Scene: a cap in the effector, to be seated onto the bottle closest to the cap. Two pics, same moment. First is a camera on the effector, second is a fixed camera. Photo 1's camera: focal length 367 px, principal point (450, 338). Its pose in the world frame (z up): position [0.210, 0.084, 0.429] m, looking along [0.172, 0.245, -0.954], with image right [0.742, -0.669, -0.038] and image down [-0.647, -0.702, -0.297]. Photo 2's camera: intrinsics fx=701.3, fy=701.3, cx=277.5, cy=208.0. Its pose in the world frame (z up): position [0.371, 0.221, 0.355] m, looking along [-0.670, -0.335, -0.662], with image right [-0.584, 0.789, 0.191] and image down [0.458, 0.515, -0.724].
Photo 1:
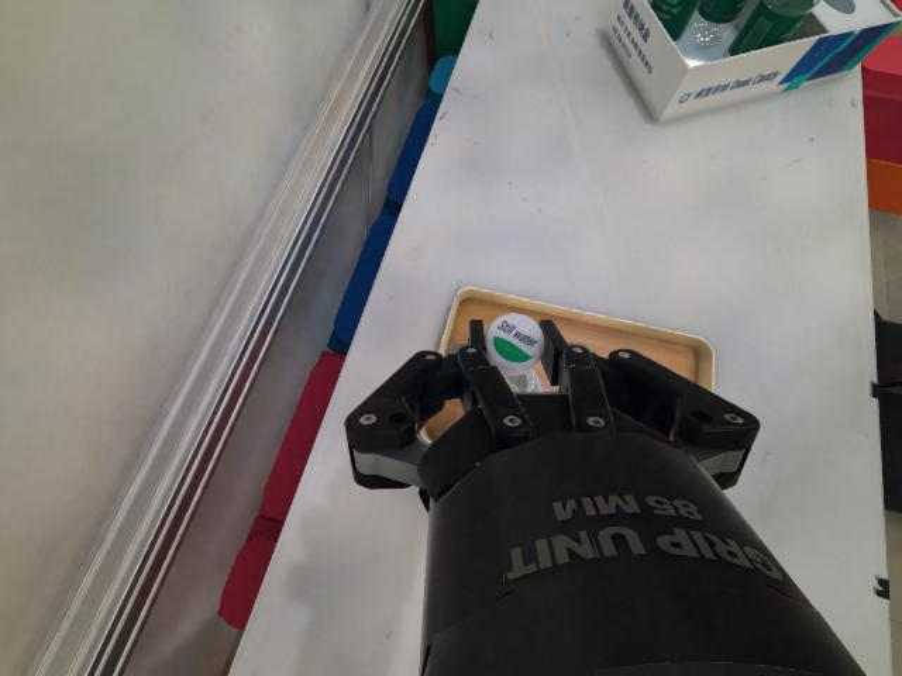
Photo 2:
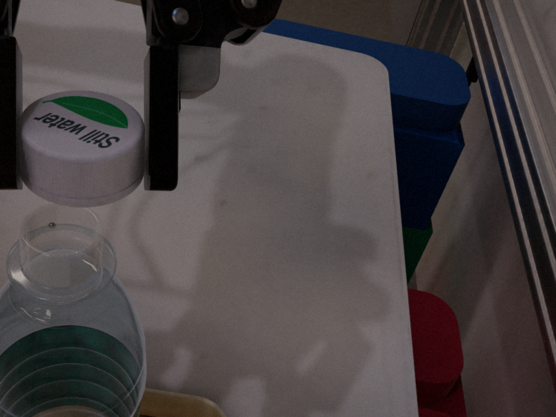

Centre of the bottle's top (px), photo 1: (515, 378)
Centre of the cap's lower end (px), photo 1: (511, 347)
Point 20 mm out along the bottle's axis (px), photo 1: (519, 371)
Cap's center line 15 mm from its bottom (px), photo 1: (514, 340)
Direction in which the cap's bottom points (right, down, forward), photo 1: [0.02, 0.27, 0.96]
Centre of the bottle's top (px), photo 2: (62, 227)
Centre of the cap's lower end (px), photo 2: (83, 168)
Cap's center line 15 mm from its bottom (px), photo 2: (82, 123)
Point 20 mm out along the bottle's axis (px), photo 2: (61, 179)
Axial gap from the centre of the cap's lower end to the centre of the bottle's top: 34 mm
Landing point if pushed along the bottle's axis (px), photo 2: (82, 253)
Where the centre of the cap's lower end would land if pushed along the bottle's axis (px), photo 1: (505, 361)

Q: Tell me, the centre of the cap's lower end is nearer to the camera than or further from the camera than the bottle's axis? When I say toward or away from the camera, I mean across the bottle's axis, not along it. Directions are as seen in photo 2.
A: Nearer

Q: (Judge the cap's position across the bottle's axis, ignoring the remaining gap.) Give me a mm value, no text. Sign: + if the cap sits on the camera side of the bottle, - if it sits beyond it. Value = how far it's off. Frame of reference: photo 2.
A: 11

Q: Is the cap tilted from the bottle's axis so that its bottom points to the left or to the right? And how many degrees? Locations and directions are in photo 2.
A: Right, 1°

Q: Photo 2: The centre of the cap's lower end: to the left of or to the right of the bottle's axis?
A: Right

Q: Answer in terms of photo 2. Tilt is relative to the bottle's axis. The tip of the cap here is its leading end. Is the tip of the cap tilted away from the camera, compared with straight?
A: No

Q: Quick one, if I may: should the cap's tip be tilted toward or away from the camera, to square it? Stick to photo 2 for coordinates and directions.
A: Away
